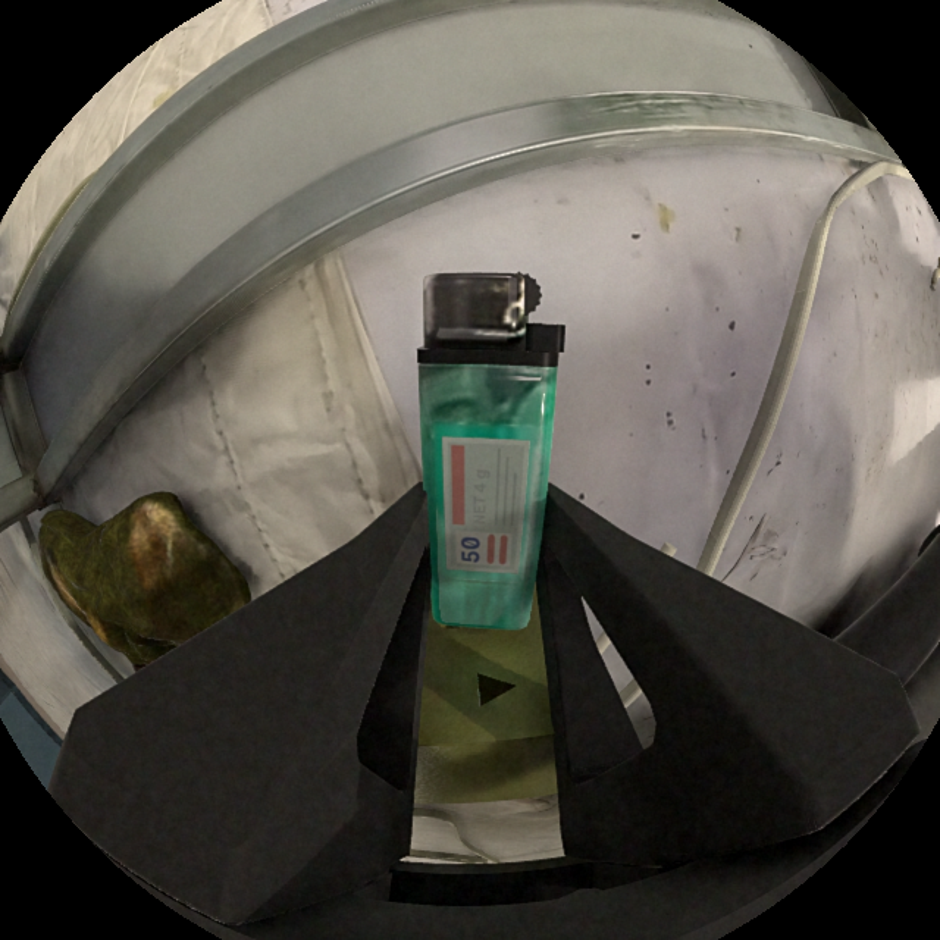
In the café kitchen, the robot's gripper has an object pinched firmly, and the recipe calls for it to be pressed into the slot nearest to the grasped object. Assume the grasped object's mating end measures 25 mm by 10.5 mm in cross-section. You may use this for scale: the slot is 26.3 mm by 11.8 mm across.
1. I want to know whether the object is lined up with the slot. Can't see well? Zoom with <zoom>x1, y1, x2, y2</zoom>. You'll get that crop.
<zoom>260, 240, 760, 740</zoom>
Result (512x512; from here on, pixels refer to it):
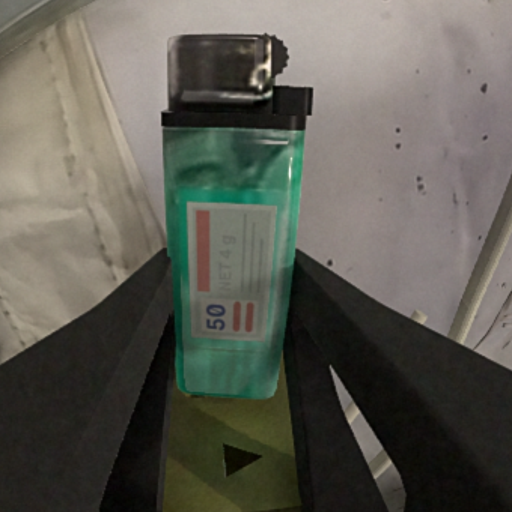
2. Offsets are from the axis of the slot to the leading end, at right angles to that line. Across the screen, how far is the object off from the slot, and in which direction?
1 mm to the left
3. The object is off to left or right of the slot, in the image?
Left
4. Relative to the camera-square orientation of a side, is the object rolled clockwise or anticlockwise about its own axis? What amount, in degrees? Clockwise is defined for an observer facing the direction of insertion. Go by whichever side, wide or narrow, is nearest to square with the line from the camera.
clockwise, 3°
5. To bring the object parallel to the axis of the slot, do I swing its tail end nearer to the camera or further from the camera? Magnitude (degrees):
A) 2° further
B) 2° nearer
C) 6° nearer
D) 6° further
D
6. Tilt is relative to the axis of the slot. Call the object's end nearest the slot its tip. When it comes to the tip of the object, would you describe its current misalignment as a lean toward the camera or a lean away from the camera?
Away
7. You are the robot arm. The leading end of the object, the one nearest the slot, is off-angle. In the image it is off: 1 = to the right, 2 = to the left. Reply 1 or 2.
2
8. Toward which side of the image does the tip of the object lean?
Left
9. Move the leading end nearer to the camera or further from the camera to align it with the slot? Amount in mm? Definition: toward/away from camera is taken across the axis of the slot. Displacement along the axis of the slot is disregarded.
further, 7 mm
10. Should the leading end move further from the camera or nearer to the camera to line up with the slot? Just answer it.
further
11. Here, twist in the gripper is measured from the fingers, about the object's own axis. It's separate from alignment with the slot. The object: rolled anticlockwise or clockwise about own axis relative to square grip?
clockwise
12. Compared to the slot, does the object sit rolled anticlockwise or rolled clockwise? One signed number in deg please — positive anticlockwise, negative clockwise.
-8
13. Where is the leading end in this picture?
[226, 383]
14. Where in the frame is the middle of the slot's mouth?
[229, 380]
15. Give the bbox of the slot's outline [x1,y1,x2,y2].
[181, 364, 277, 397]
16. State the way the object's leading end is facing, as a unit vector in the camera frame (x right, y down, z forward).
[0.00, 0.91, 0.41]
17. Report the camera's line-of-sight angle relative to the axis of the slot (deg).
49°
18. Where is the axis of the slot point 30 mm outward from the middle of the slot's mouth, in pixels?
[222, 285]
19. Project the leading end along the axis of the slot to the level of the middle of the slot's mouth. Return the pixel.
[227, 396]
